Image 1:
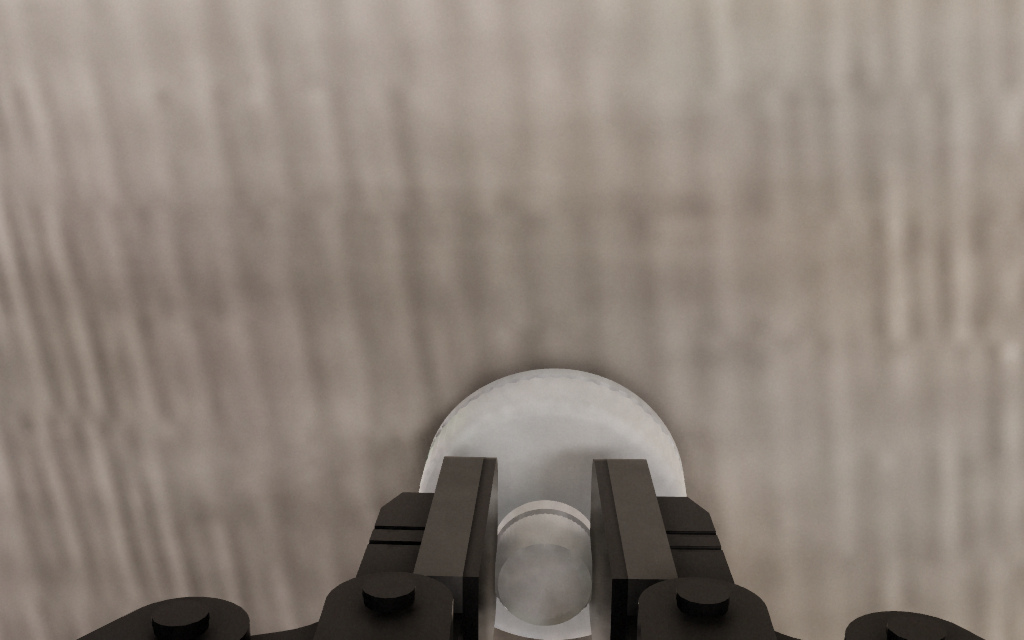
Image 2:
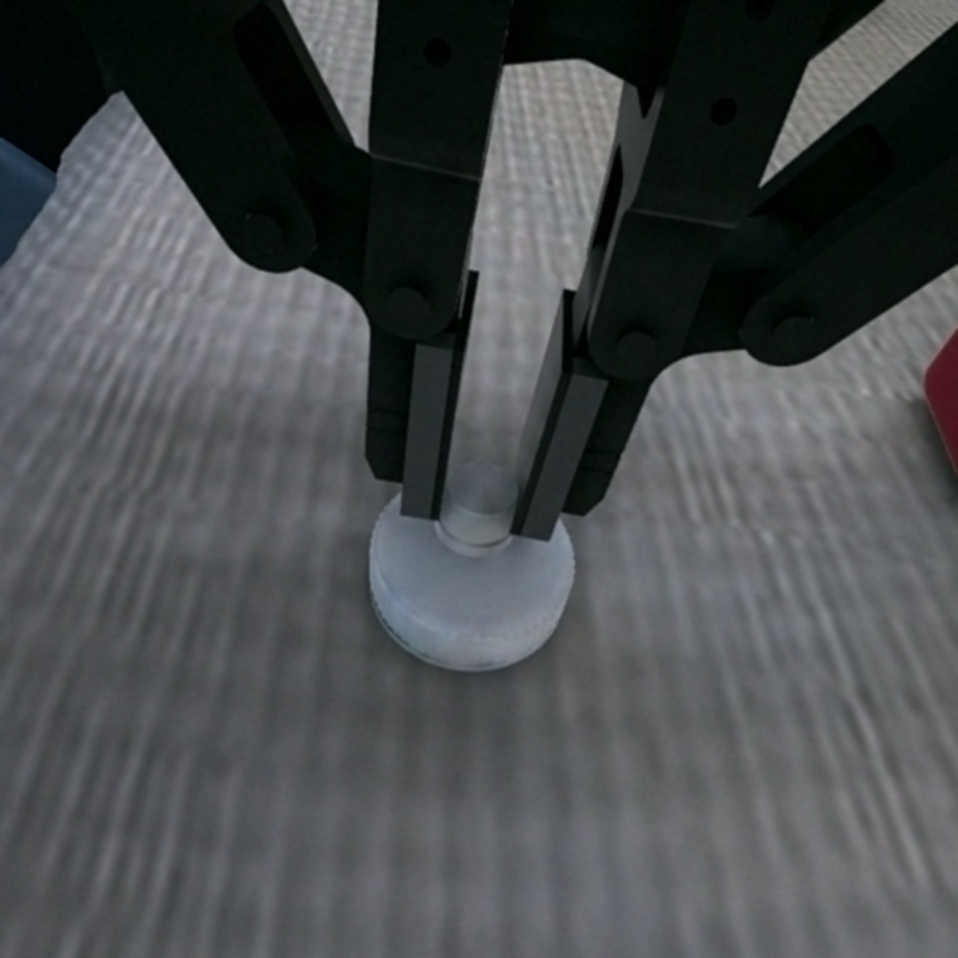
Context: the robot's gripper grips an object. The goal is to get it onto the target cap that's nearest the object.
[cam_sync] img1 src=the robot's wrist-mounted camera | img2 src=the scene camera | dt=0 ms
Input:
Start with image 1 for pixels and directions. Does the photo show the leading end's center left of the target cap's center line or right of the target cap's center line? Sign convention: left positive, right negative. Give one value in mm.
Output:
0.6
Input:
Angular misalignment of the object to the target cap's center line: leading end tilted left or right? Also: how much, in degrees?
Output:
Left, 1°
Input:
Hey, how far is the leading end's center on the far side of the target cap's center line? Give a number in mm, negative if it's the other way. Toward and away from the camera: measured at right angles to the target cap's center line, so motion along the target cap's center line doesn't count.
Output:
-0.1
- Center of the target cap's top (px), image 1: [550, 528]
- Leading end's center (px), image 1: [545, 547]
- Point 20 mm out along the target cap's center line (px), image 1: [547, 606]
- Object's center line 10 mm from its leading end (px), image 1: [544, 584]
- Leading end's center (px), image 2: [474, 525]
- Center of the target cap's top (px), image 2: [474, 544]
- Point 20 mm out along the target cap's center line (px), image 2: [488, 473]
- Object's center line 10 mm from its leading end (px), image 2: [482, 489]
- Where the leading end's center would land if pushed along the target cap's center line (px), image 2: [471, 543]
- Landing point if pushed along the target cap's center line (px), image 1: [546, 527]
